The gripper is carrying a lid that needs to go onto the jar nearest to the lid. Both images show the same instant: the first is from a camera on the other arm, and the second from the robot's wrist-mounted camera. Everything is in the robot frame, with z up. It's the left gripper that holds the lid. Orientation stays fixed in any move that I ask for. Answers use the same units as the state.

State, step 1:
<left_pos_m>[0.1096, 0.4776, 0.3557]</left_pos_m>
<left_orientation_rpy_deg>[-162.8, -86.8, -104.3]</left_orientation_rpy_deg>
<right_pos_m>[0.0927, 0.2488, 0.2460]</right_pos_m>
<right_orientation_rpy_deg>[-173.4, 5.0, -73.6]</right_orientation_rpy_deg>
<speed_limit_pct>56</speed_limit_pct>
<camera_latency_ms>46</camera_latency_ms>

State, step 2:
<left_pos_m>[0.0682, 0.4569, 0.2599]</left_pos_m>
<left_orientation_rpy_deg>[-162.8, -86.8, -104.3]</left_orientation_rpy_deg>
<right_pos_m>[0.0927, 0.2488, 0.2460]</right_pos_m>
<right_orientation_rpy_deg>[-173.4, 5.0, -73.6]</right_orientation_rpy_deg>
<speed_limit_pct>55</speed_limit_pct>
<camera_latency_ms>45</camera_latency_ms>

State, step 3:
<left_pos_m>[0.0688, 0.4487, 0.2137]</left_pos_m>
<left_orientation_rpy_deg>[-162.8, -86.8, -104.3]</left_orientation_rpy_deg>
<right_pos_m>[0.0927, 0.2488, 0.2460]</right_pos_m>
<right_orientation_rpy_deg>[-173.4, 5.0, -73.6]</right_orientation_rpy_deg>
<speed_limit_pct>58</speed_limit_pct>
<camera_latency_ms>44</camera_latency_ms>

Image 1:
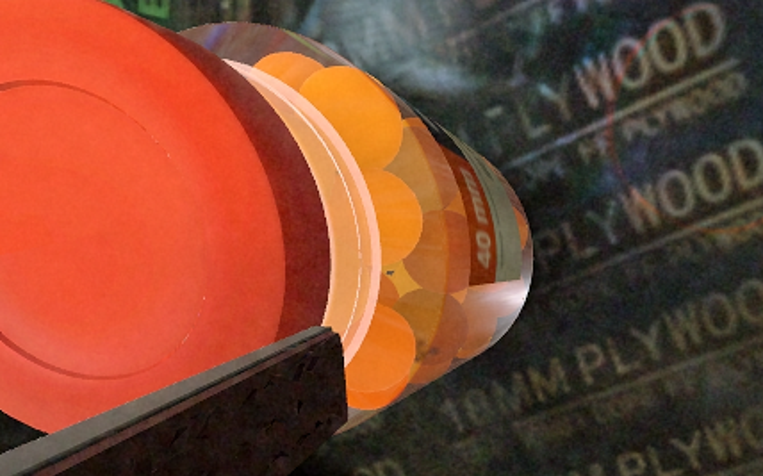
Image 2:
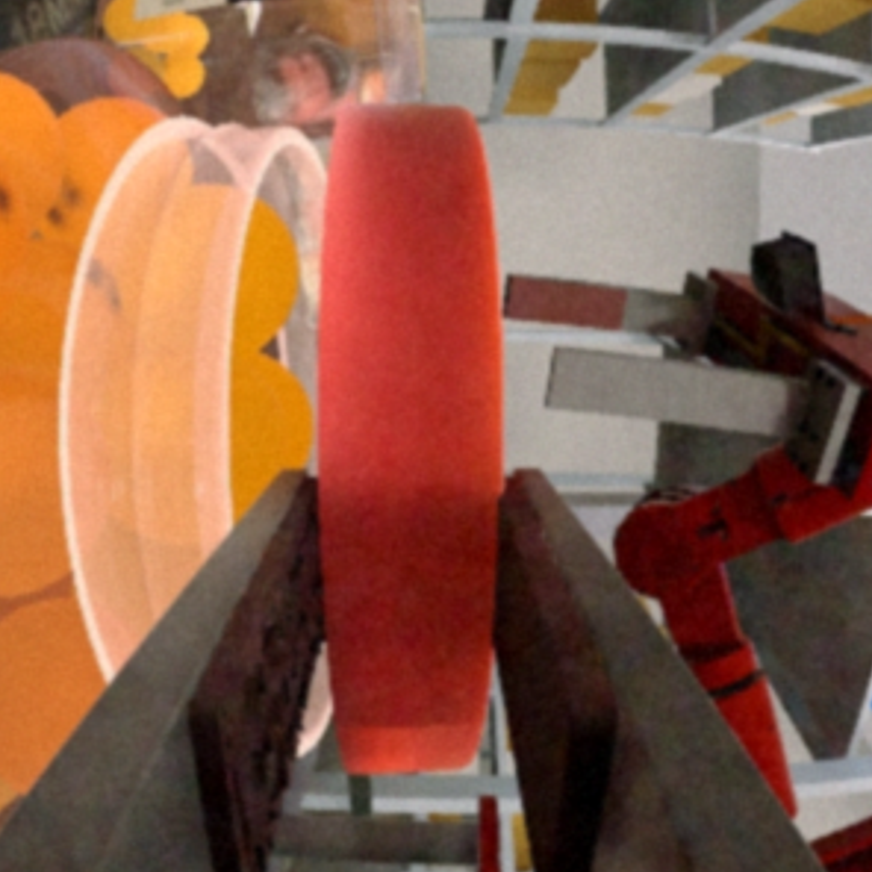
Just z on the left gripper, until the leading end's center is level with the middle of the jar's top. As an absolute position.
[0.0688, 0.4487, 0.2060]
